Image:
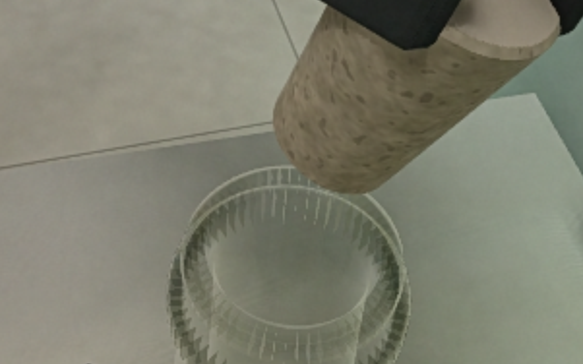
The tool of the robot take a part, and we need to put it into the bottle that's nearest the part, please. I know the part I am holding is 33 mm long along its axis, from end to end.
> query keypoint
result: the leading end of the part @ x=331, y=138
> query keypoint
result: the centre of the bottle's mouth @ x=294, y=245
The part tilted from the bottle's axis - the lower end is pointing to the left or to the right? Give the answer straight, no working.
left
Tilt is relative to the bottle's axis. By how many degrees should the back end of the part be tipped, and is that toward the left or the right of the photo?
20.9°, toward the left.
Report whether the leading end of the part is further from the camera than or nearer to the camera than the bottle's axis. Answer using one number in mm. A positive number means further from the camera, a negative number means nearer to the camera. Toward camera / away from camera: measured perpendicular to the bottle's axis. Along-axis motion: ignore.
8.0
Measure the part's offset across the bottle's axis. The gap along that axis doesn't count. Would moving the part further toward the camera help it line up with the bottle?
Yes
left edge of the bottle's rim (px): x=207, y=233
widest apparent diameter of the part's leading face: 138 px
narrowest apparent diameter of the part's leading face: 99 px
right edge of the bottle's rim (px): x=382, y=258
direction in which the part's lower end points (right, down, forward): [-0.40, 0.63, 0.66]
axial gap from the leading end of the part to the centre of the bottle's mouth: 11.8 mm
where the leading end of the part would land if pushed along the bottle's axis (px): x=323, y=199
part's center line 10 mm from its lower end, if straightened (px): x=339, y=81
